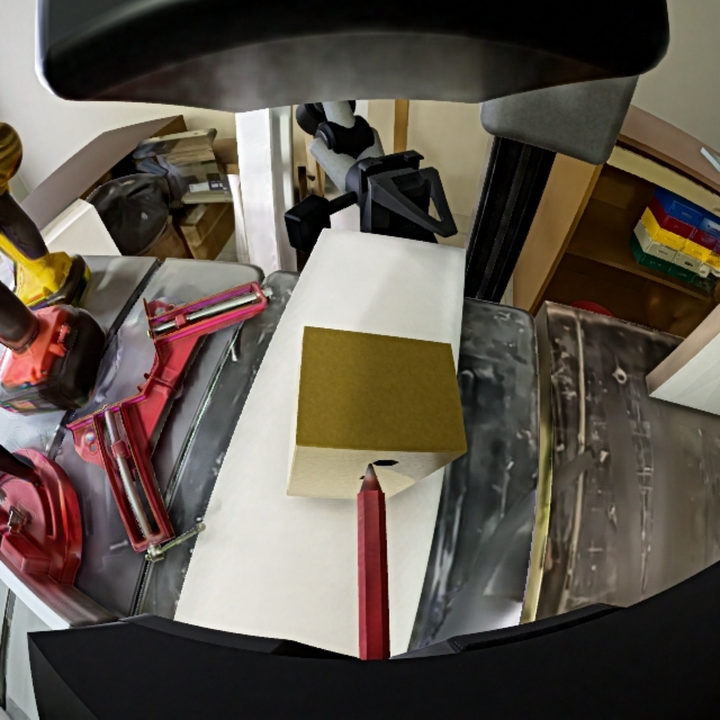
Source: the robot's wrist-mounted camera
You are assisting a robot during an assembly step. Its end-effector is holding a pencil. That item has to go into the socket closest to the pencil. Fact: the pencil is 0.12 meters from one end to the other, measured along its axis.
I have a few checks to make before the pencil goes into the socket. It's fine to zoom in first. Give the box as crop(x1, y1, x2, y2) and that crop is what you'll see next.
crop(300, 420, 430, 550)
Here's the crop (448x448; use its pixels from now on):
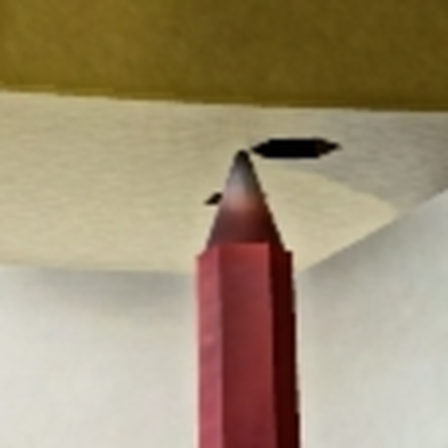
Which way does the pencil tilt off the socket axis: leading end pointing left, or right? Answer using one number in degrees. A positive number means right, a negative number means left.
-0.3
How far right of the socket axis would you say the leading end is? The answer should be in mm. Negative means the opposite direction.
-4.9
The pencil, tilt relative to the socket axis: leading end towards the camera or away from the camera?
Away
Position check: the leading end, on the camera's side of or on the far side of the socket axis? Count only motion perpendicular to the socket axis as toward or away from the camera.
Camera's side
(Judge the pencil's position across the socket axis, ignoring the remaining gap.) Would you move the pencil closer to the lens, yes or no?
No
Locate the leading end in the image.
[241, 148]
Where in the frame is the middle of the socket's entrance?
[294, 148]
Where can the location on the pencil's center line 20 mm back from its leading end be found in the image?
[247, 364]
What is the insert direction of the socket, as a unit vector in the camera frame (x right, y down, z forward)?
[-0.01, -0.85, 0.52]
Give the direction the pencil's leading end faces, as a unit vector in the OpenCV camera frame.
[-0.01, -0.81, 0.59]
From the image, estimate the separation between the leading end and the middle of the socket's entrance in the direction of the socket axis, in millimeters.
1.5 mm
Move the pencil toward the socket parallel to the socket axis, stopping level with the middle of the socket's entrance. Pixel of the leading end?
[241, 133]
